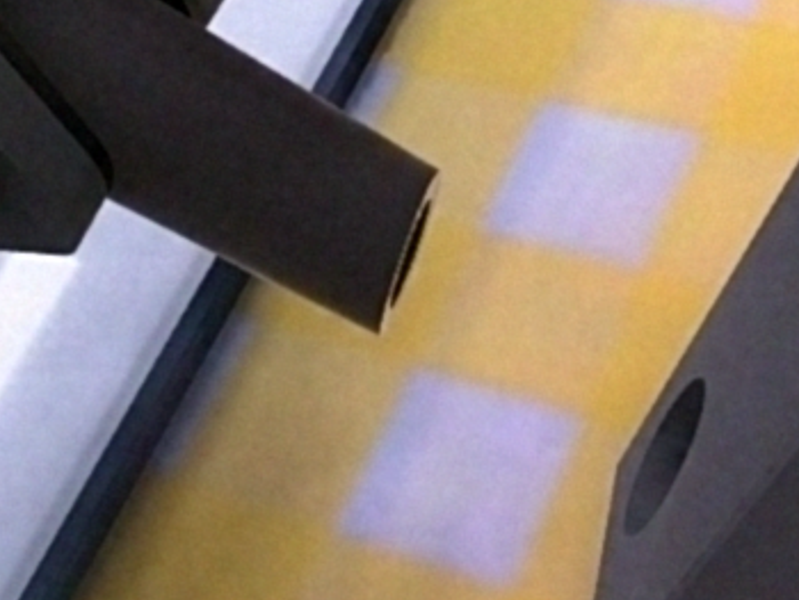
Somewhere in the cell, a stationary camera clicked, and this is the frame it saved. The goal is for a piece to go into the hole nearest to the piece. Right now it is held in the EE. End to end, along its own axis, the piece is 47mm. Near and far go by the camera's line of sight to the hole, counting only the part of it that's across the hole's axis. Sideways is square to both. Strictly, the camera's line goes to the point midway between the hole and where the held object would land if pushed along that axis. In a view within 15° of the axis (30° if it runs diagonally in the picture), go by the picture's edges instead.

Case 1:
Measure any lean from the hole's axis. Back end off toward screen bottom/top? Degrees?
Toward screen top, 2.0°
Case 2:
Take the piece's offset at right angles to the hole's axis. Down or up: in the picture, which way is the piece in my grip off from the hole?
up
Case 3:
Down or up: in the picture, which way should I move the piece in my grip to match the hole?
down
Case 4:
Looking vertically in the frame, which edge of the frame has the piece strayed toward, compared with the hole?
The top edge
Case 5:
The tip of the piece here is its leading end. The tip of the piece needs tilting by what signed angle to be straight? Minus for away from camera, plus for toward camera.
+4.7°
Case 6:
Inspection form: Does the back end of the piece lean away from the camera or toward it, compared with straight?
The back end leans 4.7° toward the camera.
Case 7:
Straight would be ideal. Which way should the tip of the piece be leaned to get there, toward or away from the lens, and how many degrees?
Toward the lens, 4.7°
